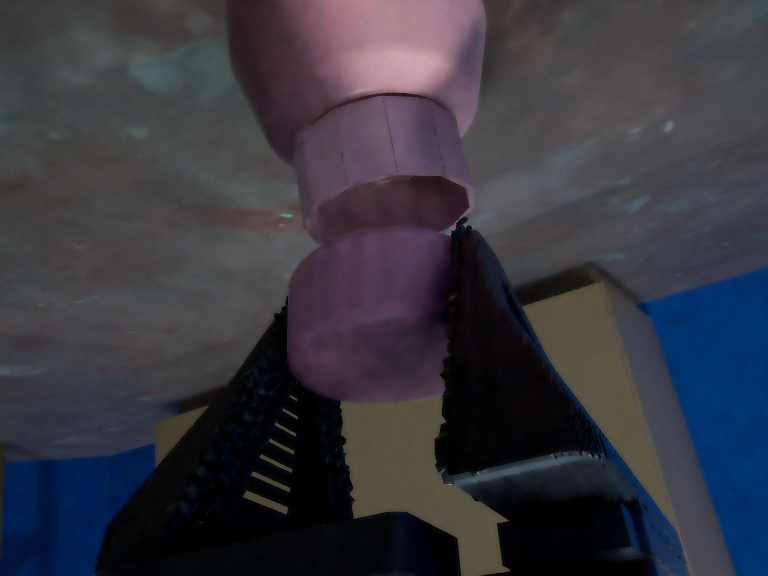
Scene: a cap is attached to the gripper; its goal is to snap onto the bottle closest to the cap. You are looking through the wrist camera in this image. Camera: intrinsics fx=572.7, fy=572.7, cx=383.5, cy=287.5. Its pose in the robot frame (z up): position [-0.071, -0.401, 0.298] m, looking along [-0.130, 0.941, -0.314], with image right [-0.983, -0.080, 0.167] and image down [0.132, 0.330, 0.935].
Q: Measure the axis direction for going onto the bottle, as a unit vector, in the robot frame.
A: [0.00, 0.00, -1.00]
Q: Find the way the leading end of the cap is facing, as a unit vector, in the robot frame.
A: [-0.11, 0.23, -0.97]
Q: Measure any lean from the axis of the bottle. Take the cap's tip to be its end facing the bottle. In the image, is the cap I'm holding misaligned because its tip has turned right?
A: Yes
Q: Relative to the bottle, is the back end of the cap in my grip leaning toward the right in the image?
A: No
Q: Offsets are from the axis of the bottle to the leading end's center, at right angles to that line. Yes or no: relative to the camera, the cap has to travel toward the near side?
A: Yes
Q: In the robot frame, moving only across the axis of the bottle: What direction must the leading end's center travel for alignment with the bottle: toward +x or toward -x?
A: -x
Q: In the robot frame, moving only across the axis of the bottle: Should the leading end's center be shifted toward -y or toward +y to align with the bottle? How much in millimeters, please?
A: -y, 5.7 mm
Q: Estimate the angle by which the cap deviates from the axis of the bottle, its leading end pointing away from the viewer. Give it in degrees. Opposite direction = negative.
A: 14
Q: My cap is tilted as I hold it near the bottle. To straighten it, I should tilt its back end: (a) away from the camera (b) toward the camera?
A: a
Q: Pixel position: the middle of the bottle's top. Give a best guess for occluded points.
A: [390, 217]
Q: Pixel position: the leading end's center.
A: [386, 282]
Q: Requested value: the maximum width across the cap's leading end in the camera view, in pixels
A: 192 px
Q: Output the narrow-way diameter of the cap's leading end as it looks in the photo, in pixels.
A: 105 px
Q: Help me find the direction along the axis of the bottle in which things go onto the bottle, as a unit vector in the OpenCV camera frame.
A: [-0.17, -0.93, 0.31]
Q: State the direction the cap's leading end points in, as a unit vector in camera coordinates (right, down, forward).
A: [-0.07, -0.84, 0.54]
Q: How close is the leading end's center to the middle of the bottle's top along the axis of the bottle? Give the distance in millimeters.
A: 16.9 mm
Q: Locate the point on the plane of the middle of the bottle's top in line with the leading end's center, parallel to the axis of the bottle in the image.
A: [376, 227]
